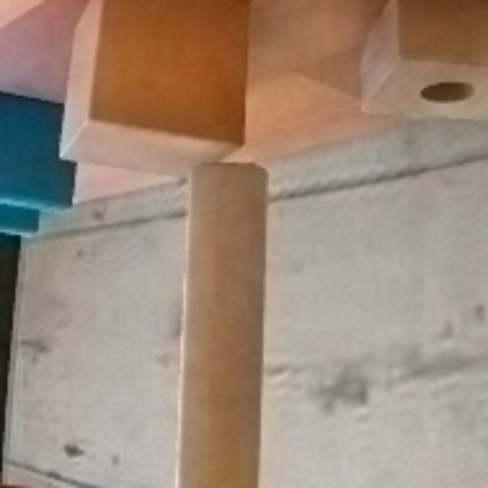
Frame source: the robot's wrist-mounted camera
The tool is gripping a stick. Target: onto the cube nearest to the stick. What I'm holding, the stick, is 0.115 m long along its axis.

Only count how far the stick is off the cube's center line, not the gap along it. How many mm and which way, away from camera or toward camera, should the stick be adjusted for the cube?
4.2 mm toward the camera.
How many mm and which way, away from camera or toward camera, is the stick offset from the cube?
4.2 mm away from the camera.
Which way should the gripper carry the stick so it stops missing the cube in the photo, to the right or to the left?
It should carry it to the left.
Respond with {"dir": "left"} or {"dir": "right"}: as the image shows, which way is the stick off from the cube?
{"dir": "right"}
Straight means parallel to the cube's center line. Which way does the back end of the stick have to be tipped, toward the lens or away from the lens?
Toward the lens
